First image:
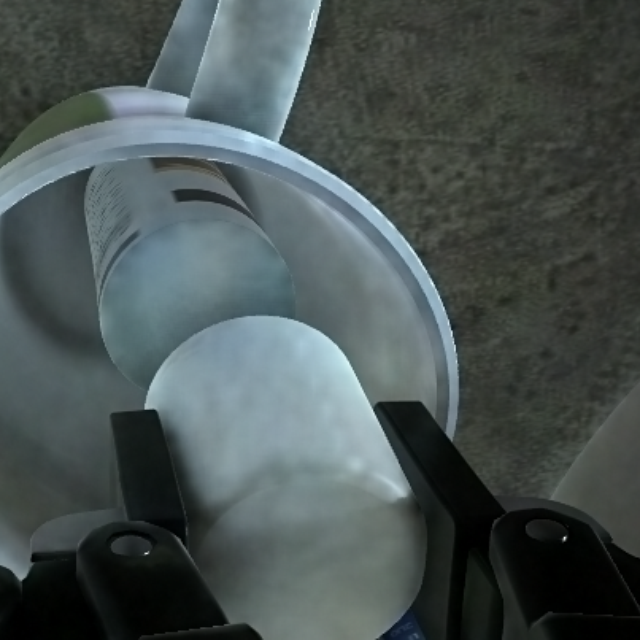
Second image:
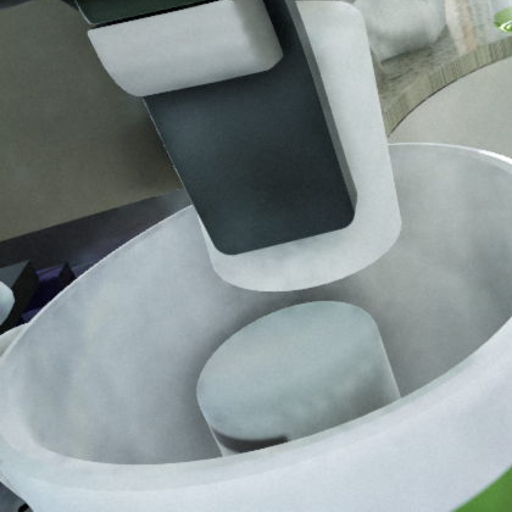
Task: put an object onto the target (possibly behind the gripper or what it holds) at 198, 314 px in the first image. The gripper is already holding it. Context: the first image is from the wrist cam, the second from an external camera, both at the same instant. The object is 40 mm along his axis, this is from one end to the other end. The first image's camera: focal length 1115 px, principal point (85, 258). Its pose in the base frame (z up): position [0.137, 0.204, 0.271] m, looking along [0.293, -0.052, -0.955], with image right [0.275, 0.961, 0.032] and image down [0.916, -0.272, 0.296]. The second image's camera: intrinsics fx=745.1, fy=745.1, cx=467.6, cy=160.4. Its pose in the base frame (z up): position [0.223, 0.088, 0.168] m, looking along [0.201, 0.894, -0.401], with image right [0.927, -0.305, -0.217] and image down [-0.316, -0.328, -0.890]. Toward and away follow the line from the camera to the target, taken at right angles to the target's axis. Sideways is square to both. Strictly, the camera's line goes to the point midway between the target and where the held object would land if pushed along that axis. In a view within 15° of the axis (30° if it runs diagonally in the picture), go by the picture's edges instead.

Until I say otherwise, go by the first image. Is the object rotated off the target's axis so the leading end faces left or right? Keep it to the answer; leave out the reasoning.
right
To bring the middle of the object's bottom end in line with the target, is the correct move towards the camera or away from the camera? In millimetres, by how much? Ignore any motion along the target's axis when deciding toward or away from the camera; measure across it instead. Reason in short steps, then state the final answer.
The first image: leading end at (250, 410), target at (198, 314)
The second image: leading end at (307, 237), target at (285, 353)
Let g be the gap along the axis, d the offset away from the first image's camera, and s the offset to the right in the first image
s ≈ 2.3 mm
In the first image it looks 17.3 mm out along the axis: 0.37 g + 0.93 d - 0.02 s = 17.3
In the second image it looks 17.4 mm out along the axis: 0.84 g - 0.01 d + 0.54 s = 17.4
Solving: g = 19.4 mm, d = 10.9 mm
Final answer: towards, 10.9 mm
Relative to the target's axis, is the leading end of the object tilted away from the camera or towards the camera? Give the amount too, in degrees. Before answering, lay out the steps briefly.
If it were straight, the object would be seen about 27° from end-on
It's seen about 32° from end-on
Its back end leans 32 - 27 = 5° away from the camera, so its leading end points towards the camera
Final answer: towards, 5 deg
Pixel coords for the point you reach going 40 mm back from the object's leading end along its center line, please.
(302, 572)
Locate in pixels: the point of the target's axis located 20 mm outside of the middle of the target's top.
(214, 358)
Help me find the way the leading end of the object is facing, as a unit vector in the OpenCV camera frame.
[-0.03, -0.39, 0.92]
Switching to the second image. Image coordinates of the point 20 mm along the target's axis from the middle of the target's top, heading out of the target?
(249, 263)
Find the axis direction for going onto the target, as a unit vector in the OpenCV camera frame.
[0.22, 0.89, 0.40]
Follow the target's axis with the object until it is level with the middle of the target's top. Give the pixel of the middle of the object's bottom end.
(338, 323)
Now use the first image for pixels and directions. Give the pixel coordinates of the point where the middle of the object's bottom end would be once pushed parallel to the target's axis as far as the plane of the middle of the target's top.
(231, 363)
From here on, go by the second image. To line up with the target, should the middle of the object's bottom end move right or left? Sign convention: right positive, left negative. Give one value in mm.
-10.9
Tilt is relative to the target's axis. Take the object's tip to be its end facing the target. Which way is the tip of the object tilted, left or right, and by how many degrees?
Left, 6 degrees
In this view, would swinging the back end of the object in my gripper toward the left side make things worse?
No
